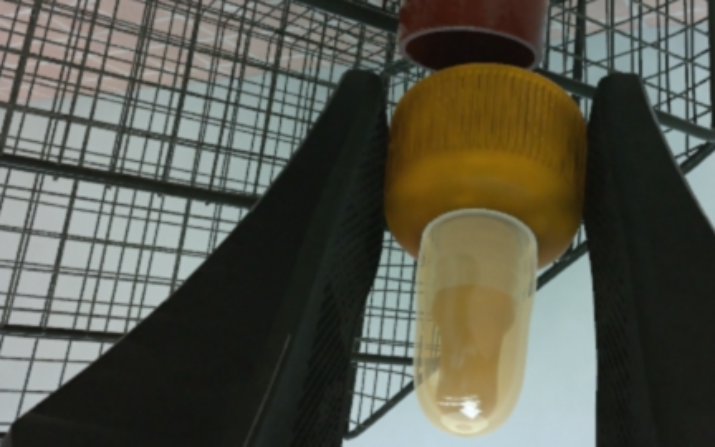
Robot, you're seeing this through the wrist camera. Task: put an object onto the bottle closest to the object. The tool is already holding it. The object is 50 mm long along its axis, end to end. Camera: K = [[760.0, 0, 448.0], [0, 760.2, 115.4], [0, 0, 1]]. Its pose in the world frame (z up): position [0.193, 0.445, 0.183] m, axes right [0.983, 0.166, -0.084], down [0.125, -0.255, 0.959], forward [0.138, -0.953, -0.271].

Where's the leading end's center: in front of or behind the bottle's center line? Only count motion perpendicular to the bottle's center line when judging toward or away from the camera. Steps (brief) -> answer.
Leading end at (488, 133), bottle at (469, 55)
Gap along the axis ≈ 11.8 mm
Pushed straight on, it lands at (493, 66)
Its miss has a component of 9.5 px away from the viewer
Scale that way ≈ 2.04 px/mm
Offset = 9.5 / 2.04 = 4.7 mm
Answer: behind

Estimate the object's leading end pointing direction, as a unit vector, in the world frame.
[0.09, -0.46, -0.89]

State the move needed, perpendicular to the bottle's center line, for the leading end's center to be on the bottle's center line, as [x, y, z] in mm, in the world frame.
[-4.8, 3.8, 0.0]

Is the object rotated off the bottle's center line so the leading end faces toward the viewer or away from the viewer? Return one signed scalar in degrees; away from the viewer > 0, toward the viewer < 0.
28

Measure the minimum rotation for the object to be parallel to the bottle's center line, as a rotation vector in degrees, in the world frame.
[27, 5, 0]

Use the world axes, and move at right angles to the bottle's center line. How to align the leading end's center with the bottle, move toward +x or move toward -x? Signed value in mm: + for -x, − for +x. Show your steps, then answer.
Move to the right ≈ -4.0 mm, along [0.98, 0.18, 0.00]
Move away from the viewer ≈ -4.6 mm, along [0.18, -0.98, 0.00]
x: -4.0 × 0.98 + -4.6 × 0.18 = -4.7 mm
Answer: 4.7

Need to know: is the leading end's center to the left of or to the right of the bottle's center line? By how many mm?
right, 4.0 mm

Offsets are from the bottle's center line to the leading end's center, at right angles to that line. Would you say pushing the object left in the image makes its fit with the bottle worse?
No

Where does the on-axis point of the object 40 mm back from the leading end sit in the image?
(472, 359)

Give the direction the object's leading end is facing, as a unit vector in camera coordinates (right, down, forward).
[0.09, -0.72, 0.69]

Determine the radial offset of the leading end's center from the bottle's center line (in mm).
6.1 mm
